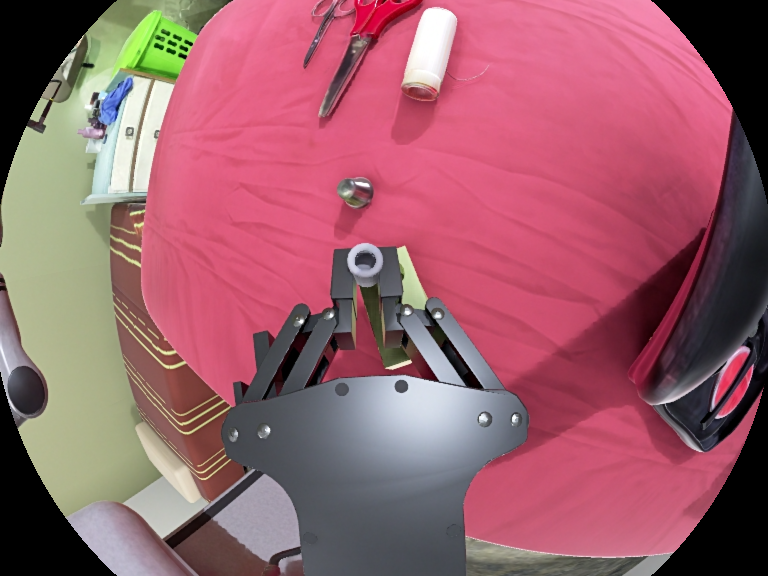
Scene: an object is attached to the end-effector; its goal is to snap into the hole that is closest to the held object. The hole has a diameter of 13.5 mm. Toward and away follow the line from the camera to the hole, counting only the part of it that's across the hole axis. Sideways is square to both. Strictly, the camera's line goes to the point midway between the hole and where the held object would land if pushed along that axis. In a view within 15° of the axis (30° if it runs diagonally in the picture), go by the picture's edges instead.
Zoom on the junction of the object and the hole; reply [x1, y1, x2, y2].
[320, 190, 440, 310]
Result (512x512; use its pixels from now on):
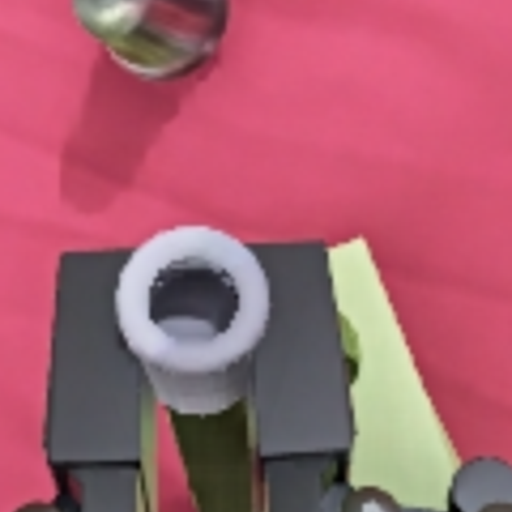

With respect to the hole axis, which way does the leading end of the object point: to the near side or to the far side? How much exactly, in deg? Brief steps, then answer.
If it were straight, the object would be seen about 25° from end-on
It's seen about 11° from end-on
Its rear end leans 25 - 11 = 14° to the near side, so its leading end points to the far side
=> Far side, 14°

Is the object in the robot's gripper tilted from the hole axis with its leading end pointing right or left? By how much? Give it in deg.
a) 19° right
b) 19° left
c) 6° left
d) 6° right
c

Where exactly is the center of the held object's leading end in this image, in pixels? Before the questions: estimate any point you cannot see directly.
(198, 355)

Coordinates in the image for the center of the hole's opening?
(296, 357)

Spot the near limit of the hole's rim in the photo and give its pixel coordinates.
(325, 411)

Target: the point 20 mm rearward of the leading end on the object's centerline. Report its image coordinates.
(193, 311)

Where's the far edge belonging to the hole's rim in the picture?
(269, 304)

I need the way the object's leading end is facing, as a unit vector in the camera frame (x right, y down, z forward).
[-0.04, 0.13, 0.99]

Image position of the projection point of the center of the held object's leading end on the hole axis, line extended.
(289, 339)

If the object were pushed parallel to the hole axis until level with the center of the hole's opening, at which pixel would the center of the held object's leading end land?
(208, 371)

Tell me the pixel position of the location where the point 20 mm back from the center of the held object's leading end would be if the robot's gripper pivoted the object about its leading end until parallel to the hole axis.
(146, 269)
